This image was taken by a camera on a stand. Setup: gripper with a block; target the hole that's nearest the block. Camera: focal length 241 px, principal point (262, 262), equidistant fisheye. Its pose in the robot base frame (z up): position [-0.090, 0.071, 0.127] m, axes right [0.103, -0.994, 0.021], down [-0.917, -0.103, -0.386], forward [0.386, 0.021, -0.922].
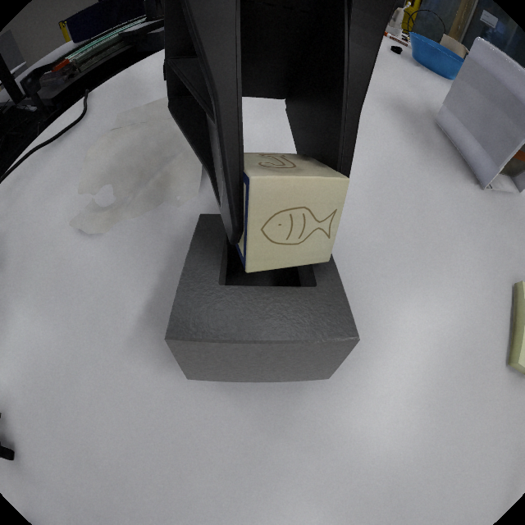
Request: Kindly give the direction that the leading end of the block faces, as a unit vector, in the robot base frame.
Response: [-0.50, 0.00, -0.86]
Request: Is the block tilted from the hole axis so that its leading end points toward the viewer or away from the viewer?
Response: toward
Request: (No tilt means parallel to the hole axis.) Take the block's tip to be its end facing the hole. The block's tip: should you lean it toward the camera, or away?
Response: away
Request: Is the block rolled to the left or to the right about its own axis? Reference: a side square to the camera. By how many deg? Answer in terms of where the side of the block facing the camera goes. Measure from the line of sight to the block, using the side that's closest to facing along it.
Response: right, 23°
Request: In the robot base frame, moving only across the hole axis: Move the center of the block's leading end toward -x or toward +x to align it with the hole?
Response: -x
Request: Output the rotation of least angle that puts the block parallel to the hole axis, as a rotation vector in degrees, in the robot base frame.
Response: [0, -5, 0]
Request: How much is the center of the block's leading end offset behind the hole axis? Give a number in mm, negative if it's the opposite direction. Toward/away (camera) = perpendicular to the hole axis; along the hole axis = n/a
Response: 2.8
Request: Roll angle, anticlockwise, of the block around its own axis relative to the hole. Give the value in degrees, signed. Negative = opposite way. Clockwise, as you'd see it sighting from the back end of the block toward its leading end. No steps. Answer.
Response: 15
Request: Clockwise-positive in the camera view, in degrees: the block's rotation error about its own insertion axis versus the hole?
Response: -15°
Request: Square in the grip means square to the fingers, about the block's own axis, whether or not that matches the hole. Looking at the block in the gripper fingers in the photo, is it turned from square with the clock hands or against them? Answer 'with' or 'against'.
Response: against
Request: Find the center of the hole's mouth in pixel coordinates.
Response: (266, 253)
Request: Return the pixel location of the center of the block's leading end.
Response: (275, 243)
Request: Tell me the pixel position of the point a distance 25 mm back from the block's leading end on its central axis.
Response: (283, 175)
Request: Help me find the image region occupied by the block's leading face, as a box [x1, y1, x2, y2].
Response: [228, 221, 329, 274]
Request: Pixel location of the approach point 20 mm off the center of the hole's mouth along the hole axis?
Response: (271, 203)
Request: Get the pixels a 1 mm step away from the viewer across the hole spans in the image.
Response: 1.8
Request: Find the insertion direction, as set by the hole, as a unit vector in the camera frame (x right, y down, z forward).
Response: [-0.06, 0.73, 0.68]
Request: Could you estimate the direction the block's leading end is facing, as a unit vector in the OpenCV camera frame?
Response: [-0.07, 0.79, 0.60]
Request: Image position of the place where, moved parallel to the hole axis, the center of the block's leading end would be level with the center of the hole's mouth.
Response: (274, 249)
